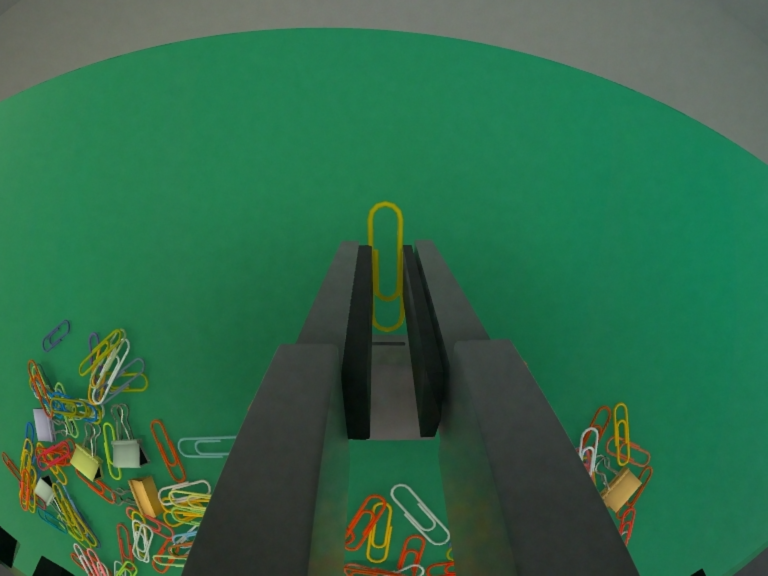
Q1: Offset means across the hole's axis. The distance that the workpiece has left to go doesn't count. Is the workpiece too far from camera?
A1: No
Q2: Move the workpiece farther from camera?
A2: Yes
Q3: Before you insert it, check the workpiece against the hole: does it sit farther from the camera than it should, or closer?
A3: Closer
